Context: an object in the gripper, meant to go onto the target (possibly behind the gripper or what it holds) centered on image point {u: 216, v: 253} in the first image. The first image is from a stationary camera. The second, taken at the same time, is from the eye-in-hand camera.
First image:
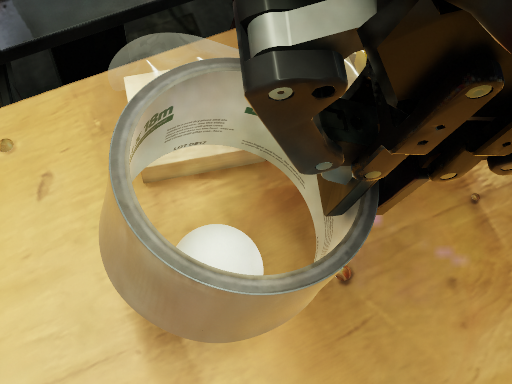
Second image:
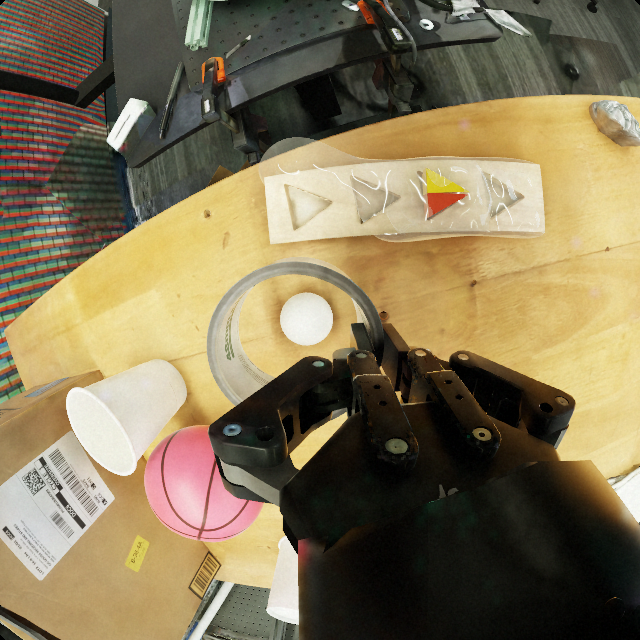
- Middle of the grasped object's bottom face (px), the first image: [217, 228]
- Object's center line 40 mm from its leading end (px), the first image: [241, 175]
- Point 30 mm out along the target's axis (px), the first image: [215, 221]
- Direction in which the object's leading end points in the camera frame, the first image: [-0.24, 0.49, 0.84]
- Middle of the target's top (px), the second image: [300, 326]
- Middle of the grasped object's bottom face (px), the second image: [296, 325]
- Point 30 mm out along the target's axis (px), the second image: [288, 340]
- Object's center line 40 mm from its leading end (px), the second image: [292, 345]
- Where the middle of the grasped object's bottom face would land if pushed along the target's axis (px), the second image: [301, 320]
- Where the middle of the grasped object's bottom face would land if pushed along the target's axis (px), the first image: [217, 243]

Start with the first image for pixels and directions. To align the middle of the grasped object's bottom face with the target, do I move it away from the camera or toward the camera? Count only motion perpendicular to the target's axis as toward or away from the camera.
Toward

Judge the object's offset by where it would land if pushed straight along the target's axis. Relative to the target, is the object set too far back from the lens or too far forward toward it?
Too far back from the lens, 5 mm.

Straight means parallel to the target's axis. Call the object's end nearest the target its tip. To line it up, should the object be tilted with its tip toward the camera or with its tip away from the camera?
Tilt it 3° with its tip away from the camera.

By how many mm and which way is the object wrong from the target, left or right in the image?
1 mm right

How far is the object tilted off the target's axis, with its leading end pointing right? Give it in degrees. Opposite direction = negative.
-12

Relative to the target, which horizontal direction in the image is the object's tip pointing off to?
Left
